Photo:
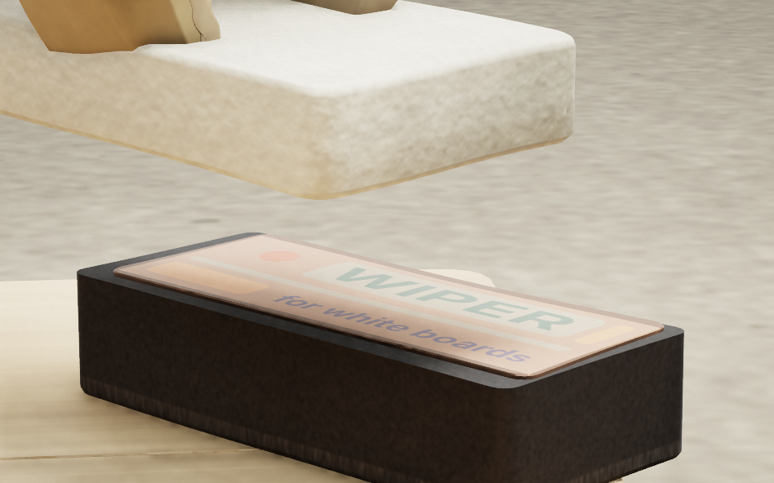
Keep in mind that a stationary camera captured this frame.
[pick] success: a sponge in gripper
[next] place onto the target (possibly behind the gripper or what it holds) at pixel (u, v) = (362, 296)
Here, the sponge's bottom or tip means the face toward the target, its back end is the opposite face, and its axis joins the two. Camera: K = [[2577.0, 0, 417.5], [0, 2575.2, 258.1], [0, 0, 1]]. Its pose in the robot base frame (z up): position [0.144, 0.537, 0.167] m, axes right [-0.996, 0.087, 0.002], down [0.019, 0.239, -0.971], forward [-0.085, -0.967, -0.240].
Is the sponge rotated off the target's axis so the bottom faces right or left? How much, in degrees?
1 degree left
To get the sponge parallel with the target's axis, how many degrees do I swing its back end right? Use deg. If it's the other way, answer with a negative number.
-1
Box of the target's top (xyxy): [79, 235, 661, 373]
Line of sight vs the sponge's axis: 76 degrees
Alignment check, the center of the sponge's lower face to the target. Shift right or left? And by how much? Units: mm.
24.7 mm right
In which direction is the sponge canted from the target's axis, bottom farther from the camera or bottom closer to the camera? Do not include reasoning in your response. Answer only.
Farther
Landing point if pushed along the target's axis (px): [243, 327]
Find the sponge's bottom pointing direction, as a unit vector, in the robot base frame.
[0.02, -0.05, -1.00]
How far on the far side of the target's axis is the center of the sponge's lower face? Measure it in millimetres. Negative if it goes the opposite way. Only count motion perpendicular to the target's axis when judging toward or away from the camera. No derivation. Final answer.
-24.3
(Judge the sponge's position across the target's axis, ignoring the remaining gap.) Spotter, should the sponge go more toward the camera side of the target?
No
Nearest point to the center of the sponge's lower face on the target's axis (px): [361, 92]
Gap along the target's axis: 44.0 mm
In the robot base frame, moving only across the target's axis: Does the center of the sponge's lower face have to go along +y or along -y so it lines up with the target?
-y
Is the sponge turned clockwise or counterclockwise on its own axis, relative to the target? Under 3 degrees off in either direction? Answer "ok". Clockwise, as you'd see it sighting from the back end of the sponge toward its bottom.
ok
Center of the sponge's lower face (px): [240, 114]
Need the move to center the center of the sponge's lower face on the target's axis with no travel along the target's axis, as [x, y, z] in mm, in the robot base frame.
[-25.7, -23.2, 0.0]
